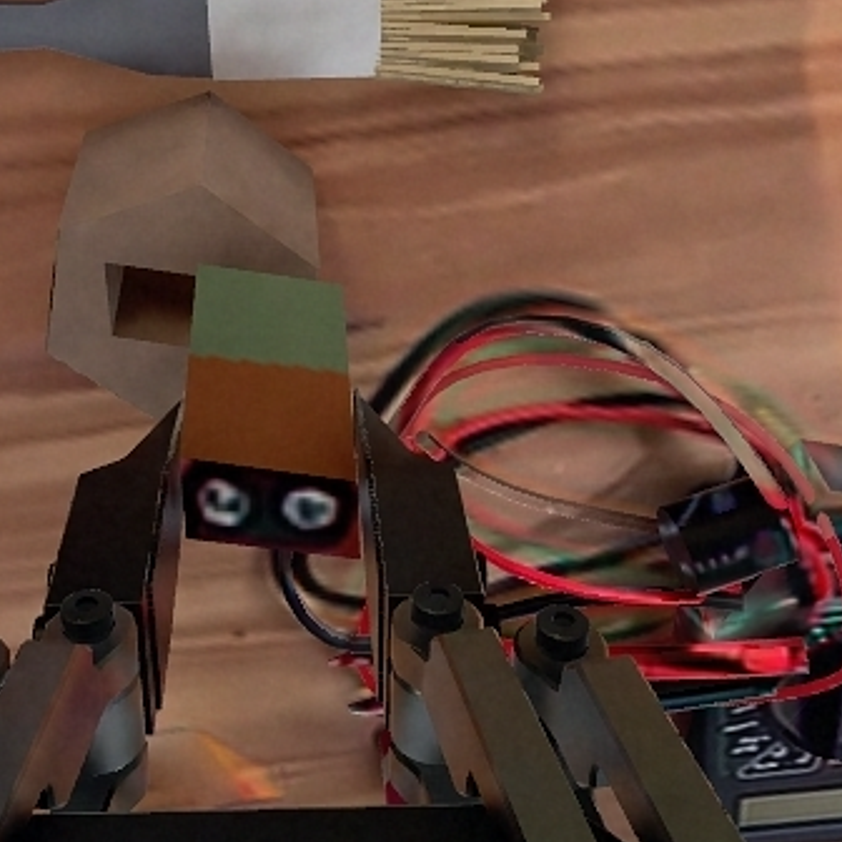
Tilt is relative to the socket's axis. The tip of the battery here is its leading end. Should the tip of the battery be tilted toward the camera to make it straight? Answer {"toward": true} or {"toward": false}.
{"toward": false}
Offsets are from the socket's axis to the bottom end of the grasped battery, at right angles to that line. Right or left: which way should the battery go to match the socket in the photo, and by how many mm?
Left, 17.1 mm
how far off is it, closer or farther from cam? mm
closer, 9.3 mm
